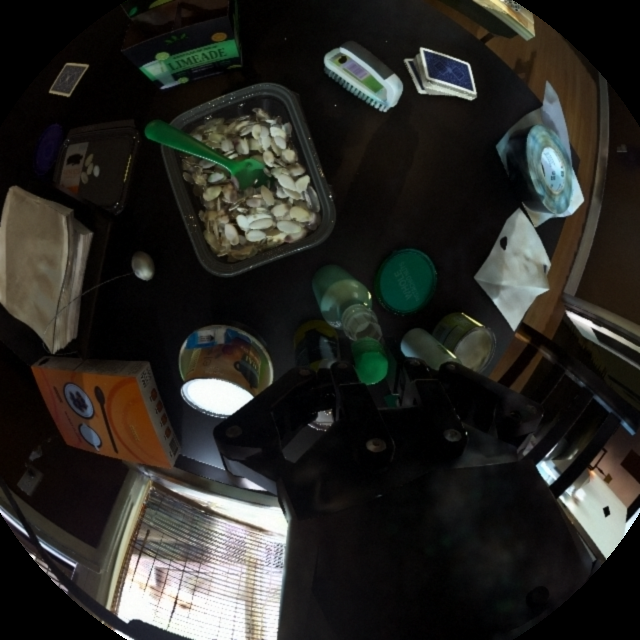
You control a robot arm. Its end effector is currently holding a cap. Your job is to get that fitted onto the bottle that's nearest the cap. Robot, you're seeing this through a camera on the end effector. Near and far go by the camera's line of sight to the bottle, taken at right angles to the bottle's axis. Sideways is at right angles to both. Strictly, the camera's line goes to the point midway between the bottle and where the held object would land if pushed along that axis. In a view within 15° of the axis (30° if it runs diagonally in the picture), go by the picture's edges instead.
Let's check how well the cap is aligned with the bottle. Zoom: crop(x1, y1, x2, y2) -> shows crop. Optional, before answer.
crop(300, 300, 410, 410)
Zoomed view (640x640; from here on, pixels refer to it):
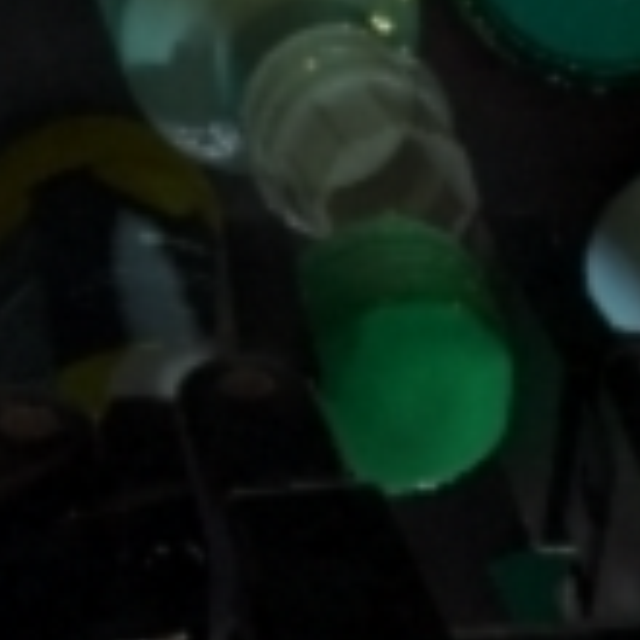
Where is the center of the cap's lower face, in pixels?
[381, 314]
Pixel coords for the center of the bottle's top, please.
[397, 205]
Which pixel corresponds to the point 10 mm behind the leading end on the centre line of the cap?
[394, 354]
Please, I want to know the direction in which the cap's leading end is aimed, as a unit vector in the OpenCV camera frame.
[0.02, -0.32, 0.95]
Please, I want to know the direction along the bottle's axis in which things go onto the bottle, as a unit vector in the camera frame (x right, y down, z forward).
[-0.12, -0.35, 0.93]
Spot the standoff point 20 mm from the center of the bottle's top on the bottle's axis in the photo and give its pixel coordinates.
[451, 282]
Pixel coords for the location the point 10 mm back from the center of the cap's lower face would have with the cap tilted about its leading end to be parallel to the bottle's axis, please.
[406, 356]
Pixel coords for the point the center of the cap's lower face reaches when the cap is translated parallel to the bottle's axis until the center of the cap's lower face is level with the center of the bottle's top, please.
[370, 295]
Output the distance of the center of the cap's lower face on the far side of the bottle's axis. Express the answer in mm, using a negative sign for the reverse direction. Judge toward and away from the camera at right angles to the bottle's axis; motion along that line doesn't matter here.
8.5
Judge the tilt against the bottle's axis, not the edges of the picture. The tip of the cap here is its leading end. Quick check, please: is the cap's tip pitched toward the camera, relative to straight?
No
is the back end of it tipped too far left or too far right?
left
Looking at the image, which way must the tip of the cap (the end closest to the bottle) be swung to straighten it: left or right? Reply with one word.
left
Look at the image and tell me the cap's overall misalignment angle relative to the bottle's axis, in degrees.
8
